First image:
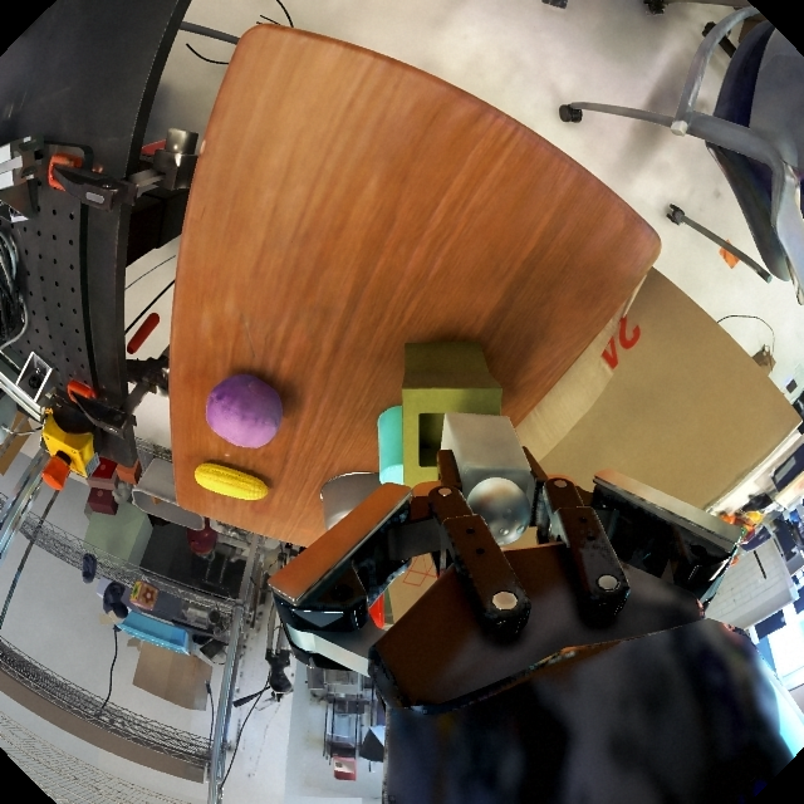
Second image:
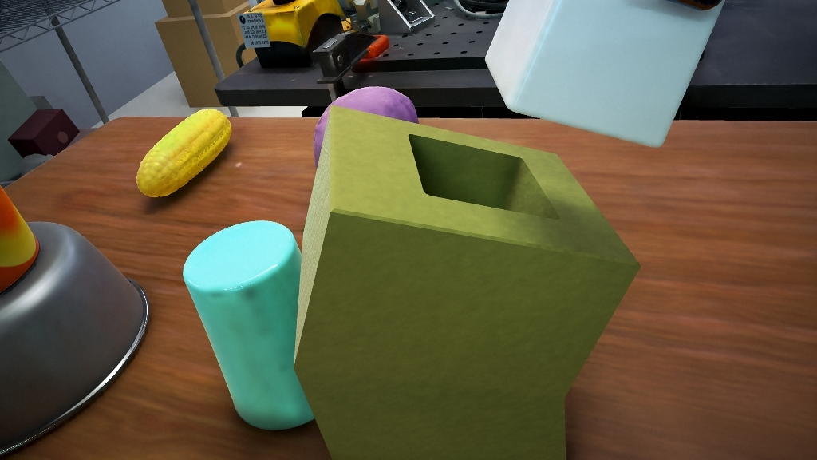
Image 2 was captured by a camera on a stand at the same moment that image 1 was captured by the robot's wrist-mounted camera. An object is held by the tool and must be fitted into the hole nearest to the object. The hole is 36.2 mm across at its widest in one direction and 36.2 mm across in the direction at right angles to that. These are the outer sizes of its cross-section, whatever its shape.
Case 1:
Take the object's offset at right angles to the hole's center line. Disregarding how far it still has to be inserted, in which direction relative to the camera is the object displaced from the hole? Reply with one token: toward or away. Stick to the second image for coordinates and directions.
toward

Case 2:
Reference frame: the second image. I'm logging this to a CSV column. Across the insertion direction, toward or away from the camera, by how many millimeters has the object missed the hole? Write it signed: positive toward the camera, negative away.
7

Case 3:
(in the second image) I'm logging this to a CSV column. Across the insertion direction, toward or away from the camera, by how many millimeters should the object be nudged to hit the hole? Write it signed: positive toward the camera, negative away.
-7

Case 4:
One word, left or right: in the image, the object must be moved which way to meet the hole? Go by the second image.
left
